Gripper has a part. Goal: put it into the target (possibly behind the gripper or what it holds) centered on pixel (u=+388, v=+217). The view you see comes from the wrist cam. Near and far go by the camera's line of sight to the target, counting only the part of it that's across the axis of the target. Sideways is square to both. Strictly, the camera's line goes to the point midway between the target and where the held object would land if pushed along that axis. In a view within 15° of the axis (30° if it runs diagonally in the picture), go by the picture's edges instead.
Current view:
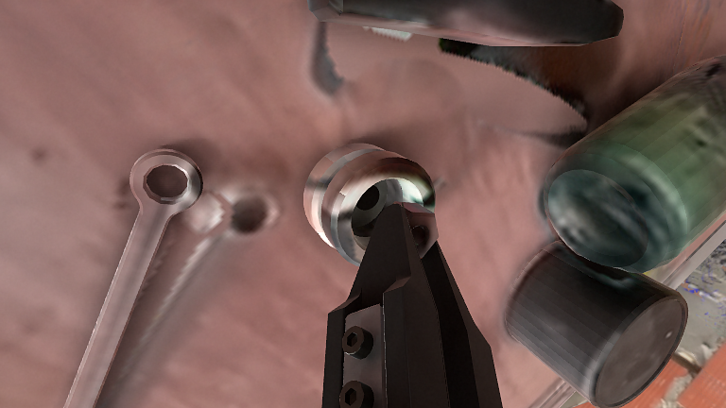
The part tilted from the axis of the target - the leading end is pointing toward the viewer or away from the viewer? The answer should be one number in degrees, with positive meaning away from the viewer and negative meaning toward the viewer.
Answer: 0
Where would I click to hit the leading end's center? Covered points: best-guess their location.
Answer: (398, 223)
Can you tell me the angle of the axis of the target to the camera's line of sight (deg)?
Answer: 38 deg
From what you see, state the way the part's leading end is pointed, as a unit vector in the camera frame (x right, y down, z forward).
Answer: [-0.45, -0.34, 0.83]
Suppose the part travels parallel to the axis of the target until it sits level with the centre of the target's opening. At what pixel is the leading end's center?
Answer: (385, 213)
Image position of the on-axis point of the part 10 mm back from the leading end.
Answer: (418, 237)
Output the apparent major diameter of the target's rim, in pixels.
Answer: 81 px
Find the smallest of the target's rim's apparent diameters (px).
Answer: 63 px
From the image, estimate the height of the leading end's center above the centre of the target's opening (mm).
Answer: 8.3 mm
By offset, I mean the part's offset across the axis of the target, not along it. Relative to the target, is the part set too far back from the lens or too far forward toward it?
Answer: Too far forward toward the lens, 1.9 mm.
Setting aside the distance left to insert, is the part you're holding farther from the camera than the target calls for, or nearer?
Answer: Nearer
